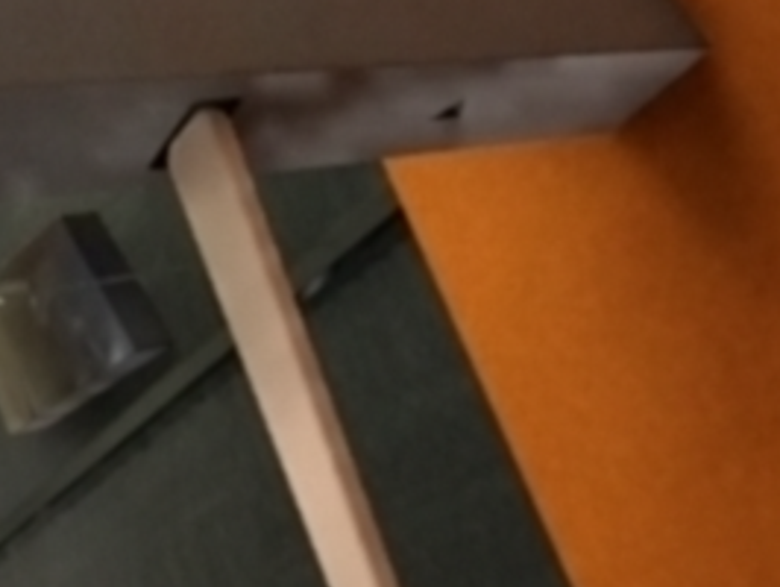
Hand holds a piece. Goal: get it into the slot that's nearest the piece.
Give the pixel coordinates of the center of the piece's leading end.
[191, 126]
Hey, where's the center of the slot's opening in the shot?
[193, 134]
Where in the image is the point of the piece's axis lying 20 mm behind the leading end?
[246, 274]
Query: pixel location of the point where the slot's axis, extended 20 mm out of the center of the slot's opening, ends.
[251, 278]
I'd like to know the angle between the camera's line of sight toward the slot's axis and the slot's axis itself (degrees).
64.5
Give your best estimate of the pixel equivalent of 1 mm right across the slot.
7.9
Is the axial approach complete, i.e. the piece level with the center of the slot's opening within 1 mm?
yes
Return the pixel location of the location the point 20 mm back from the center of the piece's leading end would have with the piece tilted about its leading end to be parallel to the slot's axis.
[250, 272]
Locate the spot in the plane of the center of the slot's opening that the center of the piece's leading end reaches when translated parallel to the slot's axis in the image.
[191, 125]
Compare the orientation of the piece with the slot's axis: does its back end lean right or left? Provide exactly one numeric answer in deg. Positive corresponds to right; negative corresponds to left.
-1.4
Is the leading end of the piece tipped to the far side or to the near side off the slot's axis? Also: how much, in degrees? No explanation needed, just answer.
0.2 degrees to the near side
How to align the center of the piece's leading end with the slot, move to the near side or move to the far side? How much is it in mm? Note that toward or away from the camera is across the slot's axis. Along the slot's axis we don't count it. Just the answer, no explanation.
2.8 mm to the far side
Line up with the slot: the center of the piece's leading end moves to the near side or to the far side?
far side
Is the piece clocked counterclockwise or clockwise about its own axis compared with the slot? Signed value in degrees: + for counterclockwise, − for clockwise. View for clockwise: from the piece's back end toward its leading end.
-2.8
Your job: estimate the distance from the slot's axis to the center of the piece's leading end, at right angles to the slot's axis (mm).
2.9
